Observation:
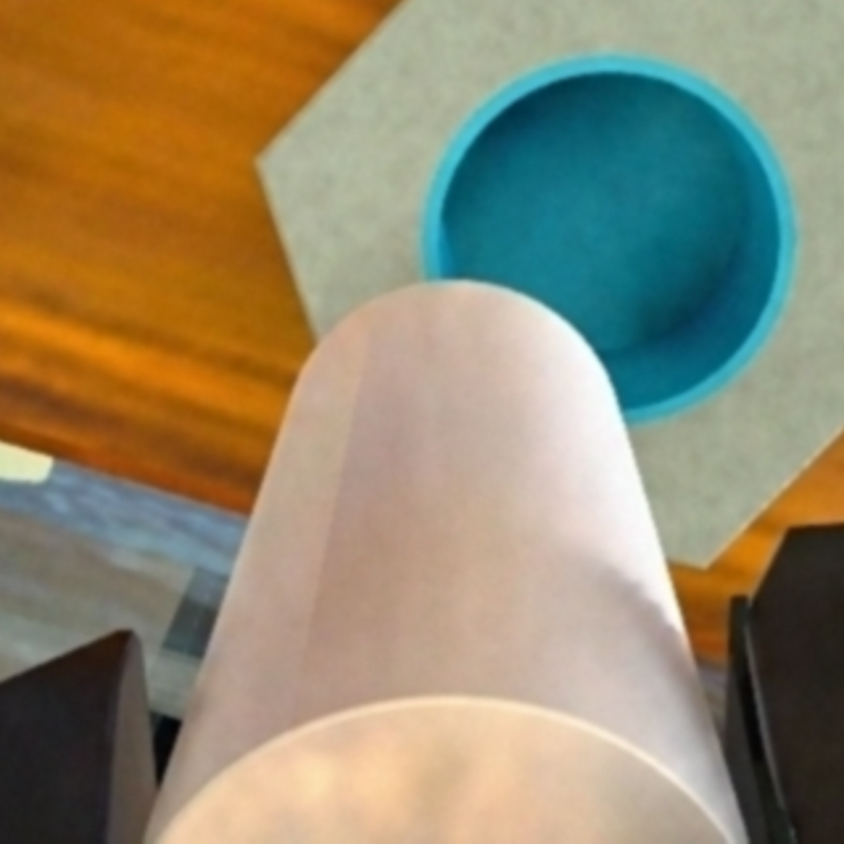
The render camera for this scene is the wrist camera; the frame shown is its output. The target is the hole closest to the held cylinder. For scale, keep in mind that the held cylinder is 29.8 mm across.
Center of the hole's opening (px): (610, 244)
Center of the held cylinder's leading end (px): (454, 443)
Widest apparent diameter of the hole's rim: 343 px
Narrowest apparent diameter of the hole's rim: 336 px
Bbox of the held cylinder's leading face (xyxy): [285, 279, 621, 600]
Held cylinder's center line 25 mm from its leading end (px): (452, 535)
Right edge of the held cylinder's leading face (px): (621, 439)
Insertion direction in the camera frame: [-0.07, -0.22, 0.97]
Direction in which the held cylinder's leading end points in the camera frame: [-0.07, -0.25, 0.97]
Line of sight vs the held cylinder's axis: 16°
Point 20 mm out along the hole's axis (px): (625, 280)
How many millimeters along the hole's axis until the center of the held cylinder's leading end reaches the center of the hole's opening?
Can't tell exactly when looking along the axis: roughly 13 to 33 mm. A side view would settle it.
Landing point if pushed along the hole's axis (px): (456, 385)
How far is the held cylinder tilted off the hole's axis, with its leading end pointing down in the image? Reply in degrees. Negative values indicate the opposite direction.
-1
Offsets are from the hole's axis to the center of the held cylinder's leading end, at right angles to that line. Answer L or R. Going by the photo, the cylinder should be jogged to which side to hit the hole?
R
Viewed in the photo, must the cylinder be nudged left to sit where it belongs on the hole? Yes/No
No
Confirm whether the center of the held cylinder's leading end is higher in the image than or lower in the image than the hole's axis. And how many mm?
14.1 mm lower
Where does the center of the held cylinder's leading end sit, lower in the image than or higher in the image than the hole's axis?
Lower
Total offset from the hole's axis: 20.9 mm
